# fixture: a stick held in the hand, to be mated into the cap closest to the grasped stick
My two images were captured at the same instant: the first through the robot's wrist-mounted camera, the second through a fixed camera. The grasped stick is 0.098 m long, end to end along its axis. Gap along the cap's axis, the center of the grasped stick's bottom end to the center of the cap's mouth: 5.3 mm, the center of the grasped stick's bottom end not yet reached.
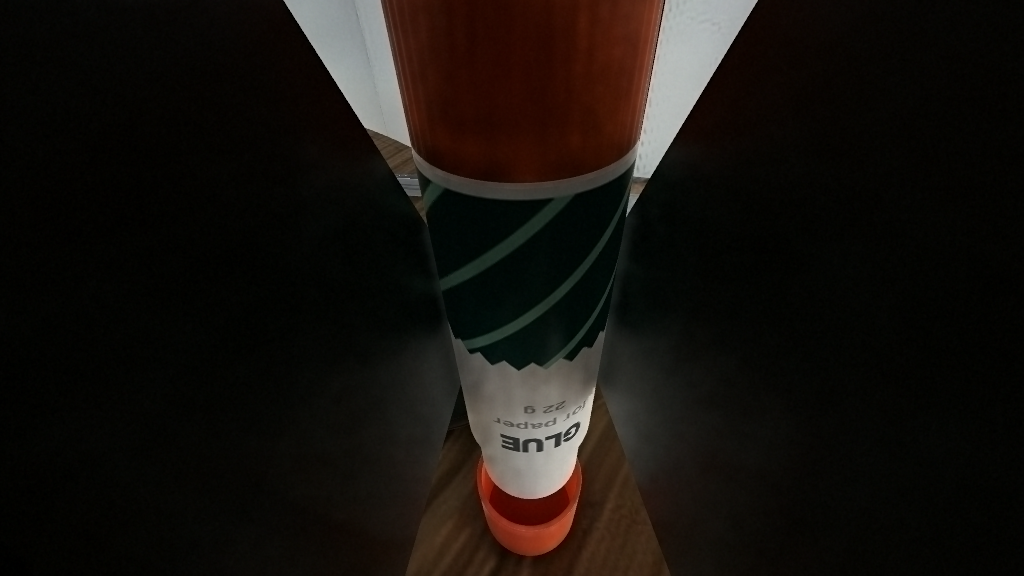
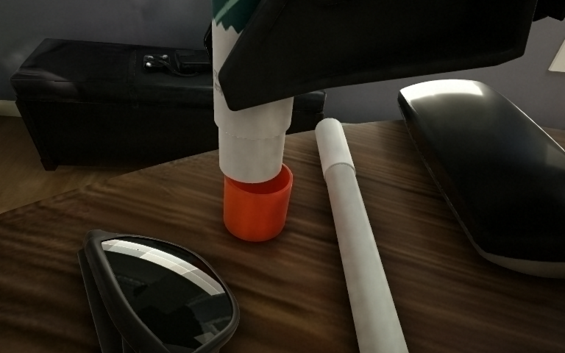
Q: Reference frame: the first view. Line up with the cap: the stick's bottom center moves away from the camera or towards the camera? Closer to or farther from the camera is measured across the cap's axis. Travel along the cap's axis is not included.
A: towards

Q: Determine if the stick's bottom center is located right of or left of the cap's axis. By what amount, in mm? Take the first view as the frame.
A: right, 0.2 mm

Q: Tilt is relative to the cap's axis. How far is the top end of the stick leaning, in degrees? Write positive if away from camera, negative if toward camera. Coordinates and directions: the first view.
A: +2°

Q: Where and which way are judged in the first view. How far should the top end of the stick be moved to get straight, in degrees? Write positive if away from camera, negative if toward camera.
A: -2°
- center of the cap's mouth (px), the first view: (528,473)
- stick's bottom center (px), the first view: (529,449)
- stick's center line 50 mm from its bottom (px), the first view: (527,312)
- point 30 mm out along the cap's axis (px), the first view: (528,415)
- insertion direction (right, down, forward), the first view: [0.03, 0.71, 0.71]
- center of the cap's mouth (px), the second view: (259,174)
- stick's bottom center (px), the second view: (250,163)
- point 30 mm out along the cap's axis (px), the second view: (266,104)
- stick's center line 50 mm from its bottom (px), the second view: (257,28)
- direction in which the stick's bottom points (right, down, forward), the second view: [-0.09, 0.79, 0.61]
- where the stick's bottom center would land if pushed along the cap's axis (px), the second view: (249,174)
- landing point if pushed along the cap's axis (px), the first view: (529,458)

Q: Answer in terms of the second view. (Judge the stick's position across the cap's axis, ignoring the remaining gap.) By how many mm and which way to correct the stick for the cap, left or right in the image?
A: 3.6 mm right
